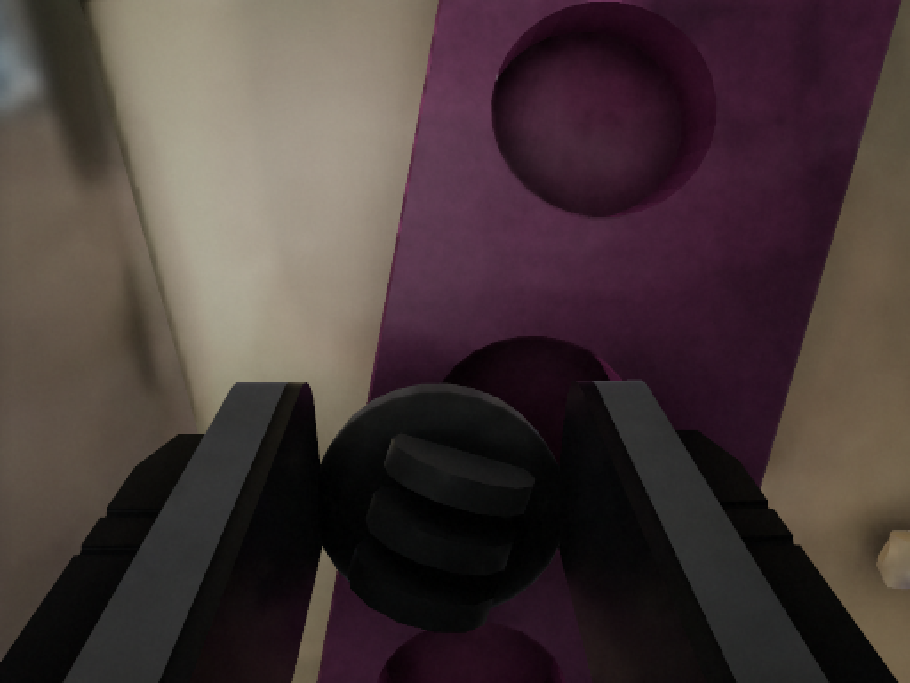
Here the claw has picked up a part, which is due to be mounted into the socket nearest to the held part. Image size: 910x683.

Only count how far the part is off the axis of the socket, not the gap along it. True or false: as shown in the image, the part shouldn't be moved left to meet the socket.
True

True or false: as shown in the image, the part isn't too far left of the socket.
False

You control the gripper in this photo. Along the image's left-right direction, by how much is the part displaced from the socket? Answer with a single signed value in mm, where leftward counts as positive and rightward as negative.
+13.7 mm

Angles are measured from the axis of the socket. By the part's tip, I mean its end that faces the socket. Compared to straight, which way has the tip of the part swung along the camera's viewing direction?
Away from the camera

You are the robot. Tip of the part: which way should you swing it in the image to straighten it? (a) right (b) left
a

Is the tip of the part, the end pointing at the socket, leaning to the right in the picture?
No

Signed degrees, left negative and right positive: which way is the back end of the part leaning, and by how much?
+1.7°
